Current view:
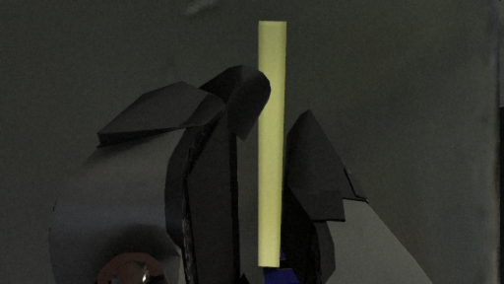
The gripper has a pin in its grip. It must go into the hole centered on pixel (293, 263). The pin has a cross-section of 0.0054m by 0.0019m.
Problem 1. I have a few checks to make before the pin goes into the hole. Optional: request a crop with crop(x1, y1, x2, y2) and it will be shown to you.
crop(200, 104, 380, 284)
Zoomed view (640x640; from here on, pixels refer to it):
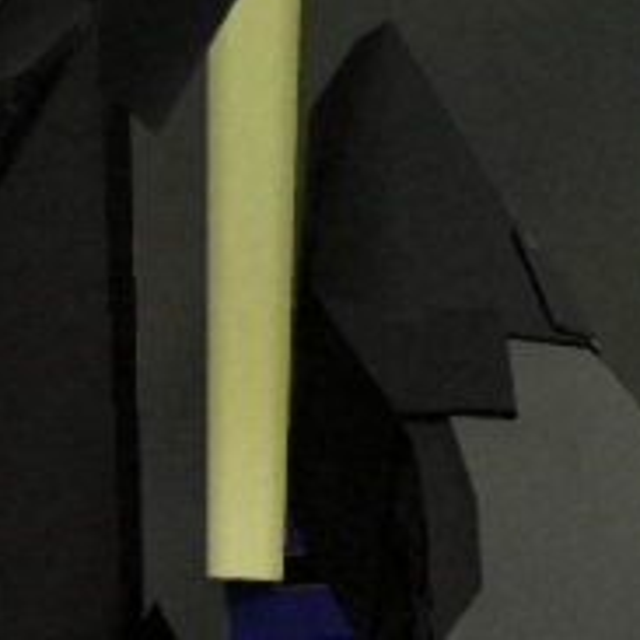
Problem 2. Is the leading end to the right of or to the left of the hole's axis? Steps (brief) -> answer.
Leading end at [245, 568], hole at [331, 568]
Gap along the axis ≈ 1.1 mm
Pushed straight in, it lands at [246, 582]
Its miss has a component of 85.1 px to the left
Scale that way ≈ 13.65 px/mm
Offset = 85.1 / 13.65 = 6.2 mm
Final answer: left
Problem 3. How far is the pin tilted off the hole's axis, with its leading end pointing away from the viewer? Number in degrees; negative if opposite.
13
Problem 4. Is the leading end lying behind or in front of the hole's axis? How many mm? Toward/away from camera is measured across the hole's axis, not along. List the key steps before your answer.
Leading end at [245, 568], hole at [331, 568]
Gap along the axis ≈ 1.1 mm
Pushed straight in, it lands at [246, 582]
Its miss has a component of 11.2 px toward the viewer
Scale that way ≈ 7.76 px/mm
Offset = 11.2 / 7.76 = 1.4 mm
Final answer: 1.4 mm in front
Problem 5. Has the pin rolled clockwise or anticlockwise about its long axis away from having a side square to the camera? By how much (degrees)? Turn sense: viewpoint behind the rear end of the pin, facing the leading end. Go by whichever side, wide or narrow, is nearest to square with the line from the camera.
1 deg clockwise
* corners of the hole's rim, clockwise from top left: [277, 555], [379, 549], [385, 580], [281, 587]
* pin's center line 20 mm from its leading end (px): [249, 360]
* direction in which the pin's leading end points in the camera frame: [0.01, 0.82, 0.57]
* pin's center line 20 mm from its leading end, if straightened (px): [233, 323]
